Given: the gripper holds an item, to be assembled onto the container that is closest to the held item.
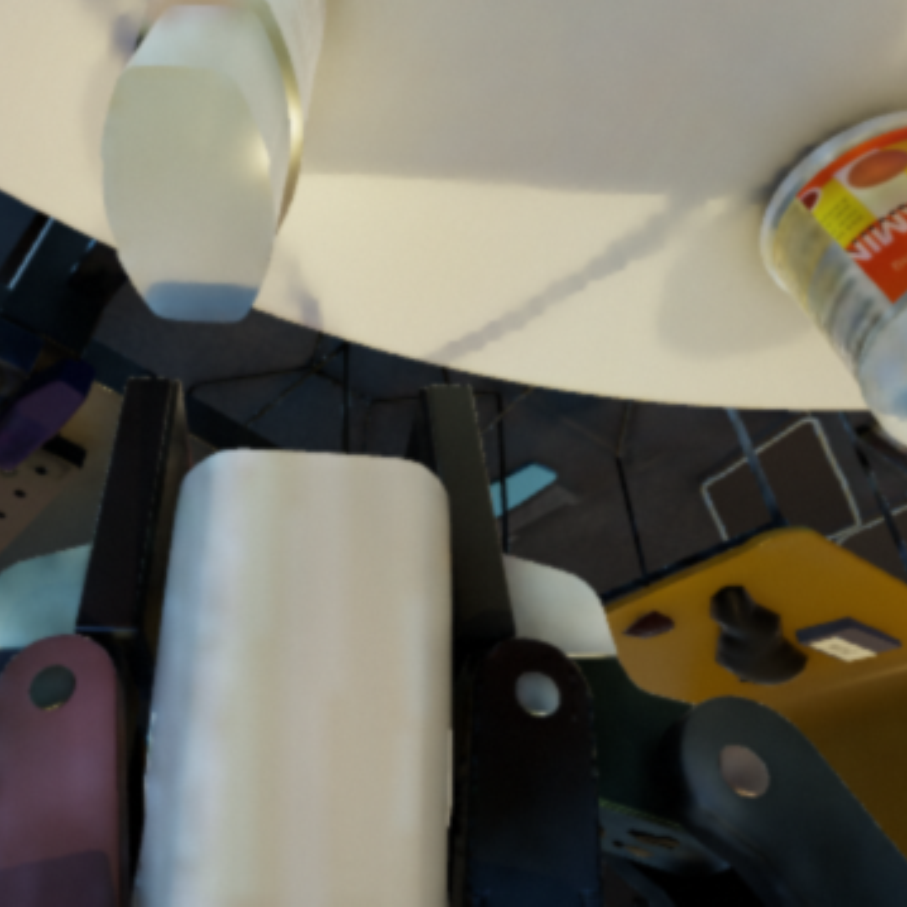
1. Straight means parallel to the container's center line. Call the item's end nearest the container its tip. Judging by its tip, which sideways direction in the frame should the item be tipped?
Right

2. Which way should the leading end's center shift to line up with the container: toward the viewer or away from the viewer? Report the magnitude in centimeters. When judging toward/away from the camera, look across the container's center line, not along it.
0.89 cm toward

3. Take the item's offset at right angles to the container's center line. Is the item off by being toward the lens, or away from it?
Away from the lens, 8.9 mm.

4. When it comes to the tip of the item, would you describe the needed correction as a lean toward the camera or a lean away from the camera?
Away

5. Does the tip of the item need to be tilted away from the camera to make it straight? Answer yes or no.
yes
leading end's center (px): (312, 507)
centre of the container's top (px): (190, 210)
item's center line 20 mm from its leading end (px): (301, 698)
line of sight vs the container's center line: 31°
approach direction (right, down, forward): [0.05, -0.68, 0.73]
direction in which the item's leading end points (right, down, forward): [0.06, -0.94, 0.34]

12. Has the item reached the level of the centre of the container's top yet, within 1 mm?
no
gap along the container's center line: 4.21 cm
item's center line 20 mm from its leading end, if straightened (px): (301, 677)
